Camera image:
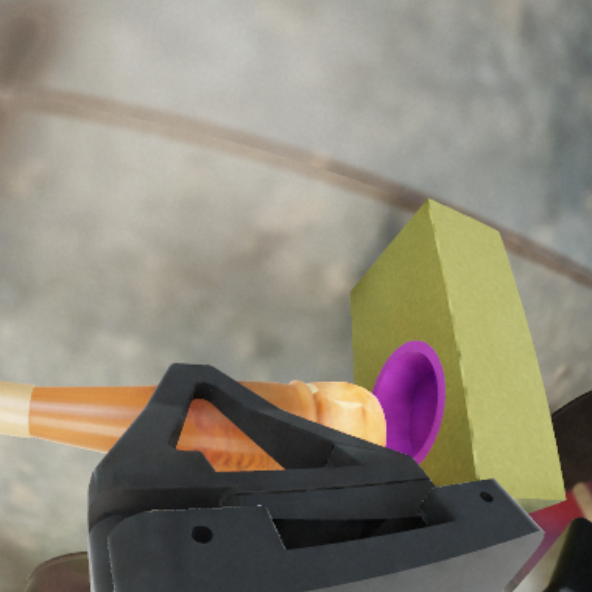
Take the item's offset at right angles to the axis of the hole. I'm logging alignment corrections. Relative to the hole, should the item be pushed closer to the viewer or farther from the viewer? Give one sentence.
It should be pushed closer to the viewer.
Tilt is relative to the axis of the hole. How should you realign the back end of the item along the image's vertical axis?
Tilt it up
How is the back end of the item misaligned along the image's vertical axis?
Tilted down
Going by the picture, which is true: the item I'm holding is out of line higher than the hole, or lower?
lower
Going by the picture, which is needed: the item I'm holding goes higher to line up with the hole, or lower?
higher
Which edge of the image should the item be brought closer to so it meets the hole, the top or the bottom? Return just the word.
top
